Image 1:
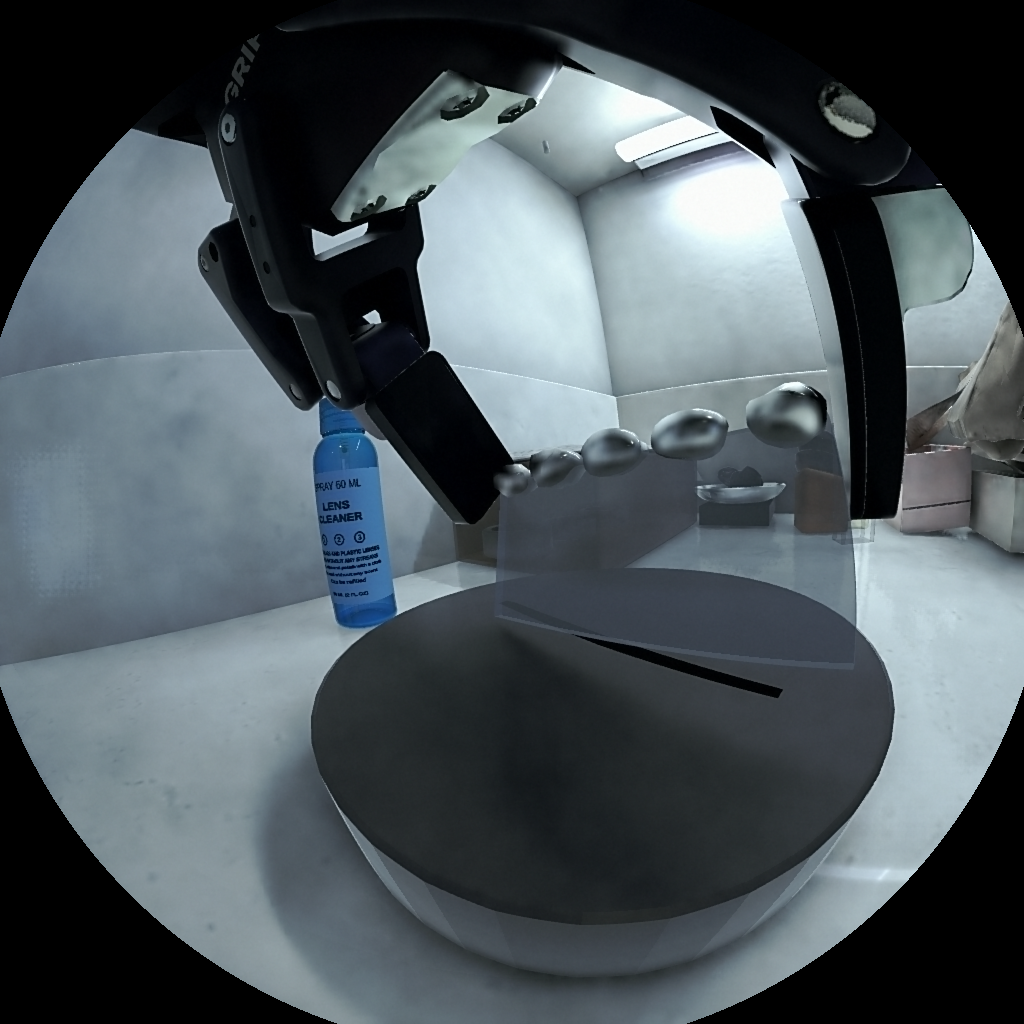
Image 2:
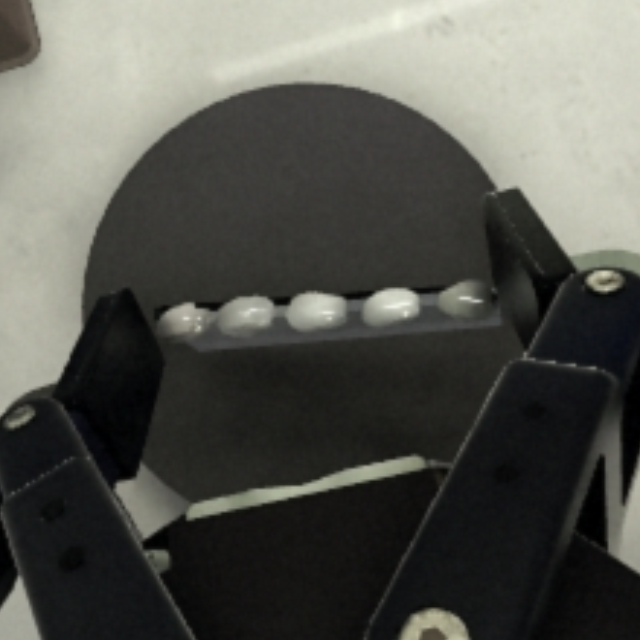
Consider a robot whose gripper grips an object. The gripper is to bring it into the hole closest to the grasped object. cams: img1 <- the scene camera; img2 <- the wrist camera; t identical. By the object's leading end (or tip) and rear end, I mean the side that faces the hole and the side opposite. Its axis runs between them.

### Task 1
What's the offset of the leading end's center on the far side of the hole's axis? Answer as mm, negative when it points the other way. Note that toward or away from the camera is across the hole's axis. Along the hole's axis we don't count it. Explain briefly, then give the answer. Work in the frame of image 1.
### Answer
Leading end at [619, 642], hole at [603, 640]
Gap along the axis ≈ 6.6 mm
Pushed straight in, it lands at [618, 675]
Its miss has a component of 35.1 px toward the camera
Scale that way ≈ 2.45 px/mm
Offset = 35.1 / 2.45 = 14.3 mm
So: -14.3
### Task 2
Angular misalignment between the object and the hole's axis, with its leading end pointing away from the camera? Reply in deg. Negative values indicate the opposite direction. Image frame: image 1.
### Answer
-11
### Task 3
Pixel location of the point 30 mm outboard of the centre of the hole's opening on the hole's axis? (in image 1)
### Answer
[598, 498]
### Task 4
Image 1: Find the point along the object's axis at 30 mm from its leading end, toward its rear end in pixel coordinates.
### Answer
[611, 465]
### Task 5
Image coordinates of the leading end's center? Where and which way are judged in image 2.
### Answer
[342, 335]
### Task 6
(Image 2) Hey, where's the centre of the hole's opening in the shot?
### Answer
[297, 304]
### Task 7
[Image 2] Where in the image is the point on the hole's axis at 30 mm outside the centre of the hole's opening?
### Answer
[279, 293]
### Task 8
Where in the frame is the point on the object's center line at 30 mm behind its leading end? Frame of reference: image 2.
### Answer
[313, 312]
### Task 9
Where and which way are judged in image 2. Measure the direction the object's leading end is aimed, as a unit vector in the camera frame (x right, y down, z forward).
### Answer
[0.24, 0.17, 0.96]
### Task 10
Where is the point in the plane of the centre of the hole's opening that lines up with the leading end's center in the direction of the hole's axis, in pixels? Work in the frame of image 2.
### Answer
[344, 335]
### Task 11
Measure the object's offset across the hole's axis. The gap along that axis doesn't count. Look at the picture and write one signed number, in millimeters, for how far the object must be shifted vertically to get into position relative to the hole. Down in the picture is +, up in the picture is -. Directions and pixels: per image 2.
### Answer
-8.2 mm
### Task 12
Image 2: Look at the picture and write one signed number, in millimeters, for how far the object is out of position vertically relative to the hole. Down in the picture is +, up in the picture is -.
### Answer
+8.2 mm
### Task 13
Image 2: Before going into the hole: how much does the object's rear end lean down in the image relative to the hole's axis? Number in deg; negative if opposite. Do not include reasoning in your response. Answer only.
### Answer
-7
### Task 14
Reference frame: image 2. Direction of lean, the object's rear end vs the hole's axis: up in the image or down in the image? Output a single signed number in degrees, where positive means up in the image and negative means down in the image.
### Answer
7
